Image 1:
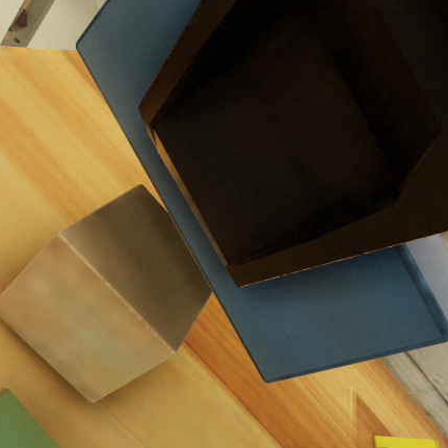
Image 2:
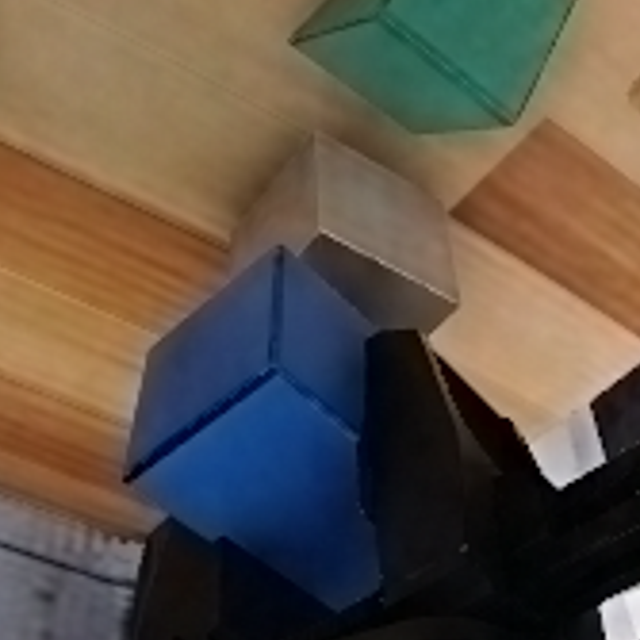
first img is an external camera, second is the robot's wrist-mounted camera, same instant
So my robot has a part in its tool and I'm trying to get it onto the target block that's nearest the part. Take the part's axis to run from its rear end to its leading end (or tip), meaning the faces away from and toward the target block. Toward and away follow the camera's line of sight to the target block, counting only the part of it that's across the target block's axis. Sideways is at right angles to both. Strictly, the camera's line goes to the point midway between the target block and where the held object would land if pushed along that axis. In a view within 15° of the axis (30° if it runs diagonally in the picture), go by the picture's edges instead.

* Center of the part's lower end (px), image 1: [216, 201]
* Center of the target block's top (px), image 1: [157, 256]
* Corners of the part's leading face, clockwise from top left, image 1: [70, 44], [181, 64], [317, 309], [263, 387]
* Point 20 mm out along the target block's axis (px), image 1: [225, 201]
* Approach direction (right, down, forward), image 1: [-0.71, 0.51, 0.48]
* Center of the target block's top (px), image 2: [341, 322]
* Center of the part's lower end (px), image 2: [346, 410]
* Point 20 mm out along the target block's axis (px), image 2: [346, 413]
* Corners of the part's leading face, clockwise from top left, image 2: [144, 348], [280, 237], [526, 466], [395, 541]
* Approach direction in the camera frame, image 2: [0.03, -0.80, 0.60]
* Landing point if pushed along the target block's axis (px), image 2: [342, 329]
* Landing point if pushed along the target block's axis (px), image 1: [156, 250]
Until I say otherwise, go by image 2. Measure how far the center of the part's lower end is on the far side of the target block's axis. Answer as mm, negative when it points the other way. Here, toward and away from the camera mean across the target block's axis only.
+2
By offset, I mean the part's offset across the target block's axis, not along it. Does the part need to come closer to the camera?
Yes.
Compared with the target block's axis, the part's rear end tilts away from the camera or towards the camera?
Towards
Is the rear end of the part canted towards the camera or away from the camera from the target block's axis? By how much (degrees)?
Towards, 8°
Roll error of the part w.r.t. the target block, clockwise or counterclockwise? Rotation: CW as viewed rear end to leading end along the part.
Clockwise
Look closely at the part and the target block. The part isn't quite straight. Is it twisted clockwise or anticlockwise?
clockwise
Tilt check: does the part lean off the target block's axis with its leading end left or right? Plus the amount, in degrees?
0°
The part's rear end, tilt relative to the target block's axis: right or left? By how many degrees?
0°
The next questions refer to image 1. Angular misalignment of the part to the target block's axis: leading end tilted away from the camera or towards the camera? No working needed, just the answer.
Away
